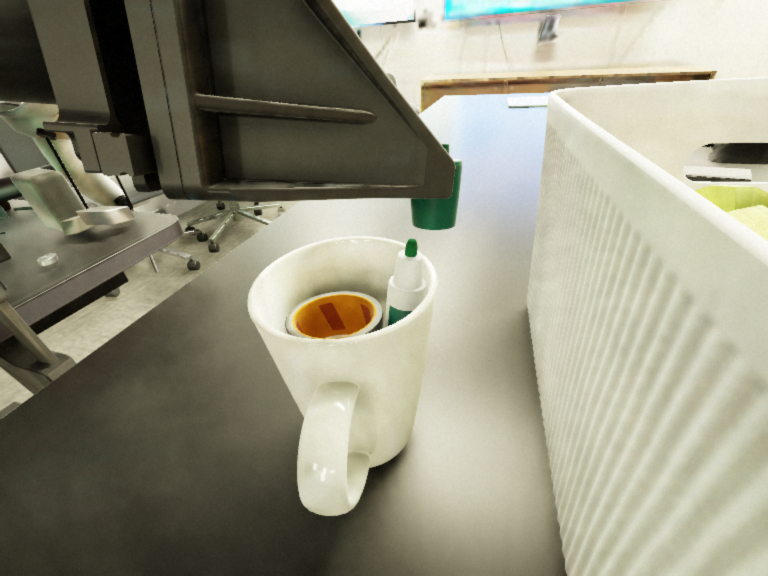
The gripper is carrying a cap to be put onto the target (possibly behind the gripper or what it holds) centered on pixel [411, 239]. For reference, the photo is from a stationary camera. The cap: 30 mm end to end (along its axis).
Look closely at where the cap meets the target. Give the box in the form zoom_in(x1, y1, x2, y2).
zoom_in(370, 190, 470, 290)
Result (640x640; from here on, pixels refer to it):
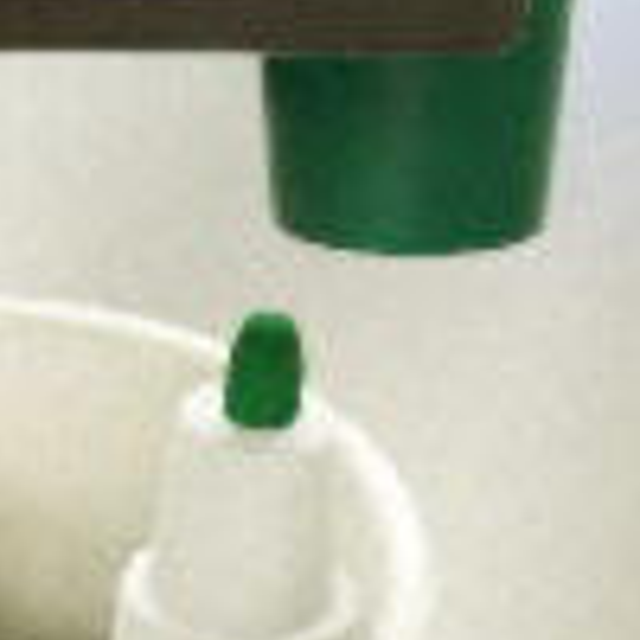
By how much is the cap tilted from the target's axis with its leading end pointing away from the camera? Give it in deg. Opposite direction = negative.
-11
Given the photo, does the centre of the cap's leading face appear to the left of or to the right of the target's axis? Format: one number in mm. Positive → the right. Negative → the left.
+8.7
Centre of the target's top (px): (268, 318)
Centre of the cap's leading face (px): (406, 225)
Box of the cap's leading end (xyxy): [269, 194, 547, 259]
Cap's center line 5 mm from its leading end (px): (410, 144)
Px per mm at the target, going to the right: 15.4
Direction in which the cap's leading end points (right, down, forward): [0.01, 0.91, 0.41]
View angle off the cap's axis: 77°
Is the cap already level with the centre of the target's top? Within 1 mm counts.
No
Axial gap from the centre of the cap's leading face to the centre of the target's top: 7.1 mm
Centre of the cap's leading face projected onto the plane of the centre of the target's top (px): (403, 328)
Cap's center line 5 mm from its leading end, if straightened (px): (408, 149)
